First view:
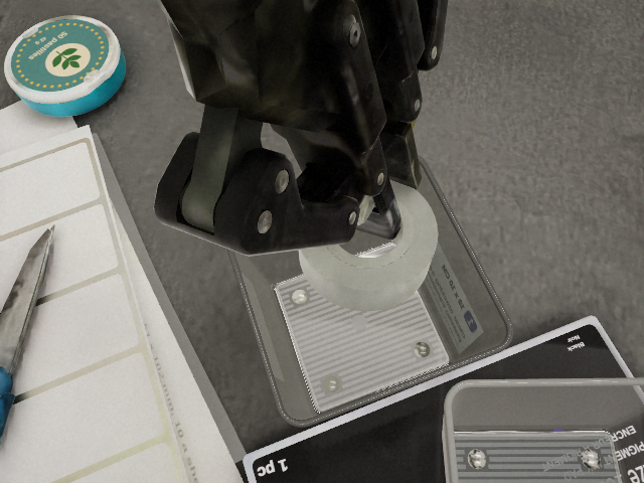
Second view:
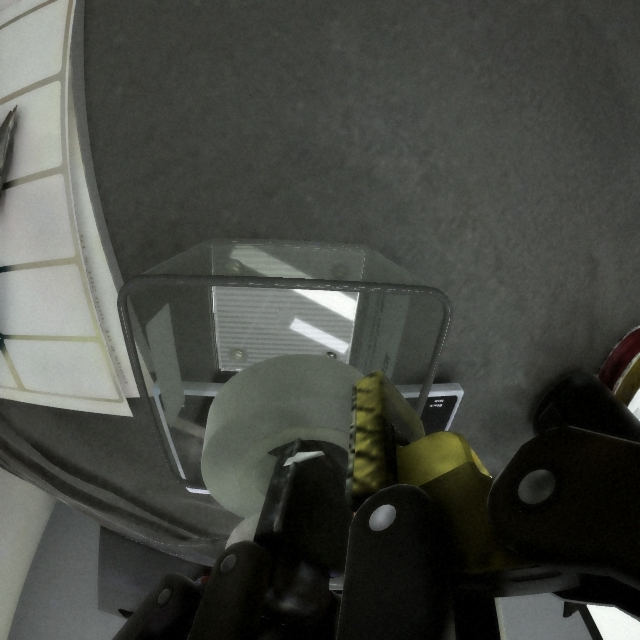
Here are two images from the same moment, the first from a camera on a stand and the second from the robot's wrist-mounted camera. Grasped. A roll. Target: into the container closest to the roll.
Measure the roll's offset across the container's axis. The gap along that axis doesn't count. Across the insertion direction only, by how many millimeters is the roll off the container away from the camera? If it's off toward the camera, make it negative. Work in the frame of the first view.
+7 mm

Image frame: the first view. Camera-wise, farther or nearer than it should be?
Farther

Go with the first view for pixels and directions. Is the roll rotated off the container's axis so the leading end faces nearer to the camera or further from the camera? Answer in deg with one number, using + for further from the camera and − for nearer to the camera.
-7

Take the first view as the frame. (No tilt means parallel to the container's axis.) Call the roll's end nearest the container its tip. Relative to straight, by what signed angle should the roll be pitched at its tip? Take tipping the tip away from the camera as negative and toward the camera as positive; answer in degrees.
-7°

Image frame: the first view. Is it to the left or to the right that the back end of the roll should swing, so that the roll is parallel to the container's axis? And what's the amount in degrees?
3° left
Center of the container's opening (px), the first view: [359, 274]
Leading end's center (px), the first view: [364, 251]
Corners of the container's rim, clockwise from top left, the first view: [222, 218], [416, 151], [516, 339], [288, 427]
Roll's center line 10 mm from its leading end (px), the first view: [365, 238]
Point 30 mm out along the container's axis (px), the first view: [359, 246]
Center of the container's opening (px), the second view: [281, 419]
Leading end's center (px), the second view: [296, 429]
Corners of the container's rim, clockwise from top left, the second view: [117, 284], [453, 298], [387, 489], [175, 485]
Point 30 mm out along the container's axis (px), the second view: [281, 495]
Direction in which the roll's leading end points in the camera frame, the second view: [-0.17, -0.40, 0.90]
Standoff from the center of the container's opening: 9 mm
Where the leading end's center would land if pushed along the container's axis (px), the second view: [295, 408]
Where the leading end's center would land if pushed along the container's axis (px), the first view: [364, 259]
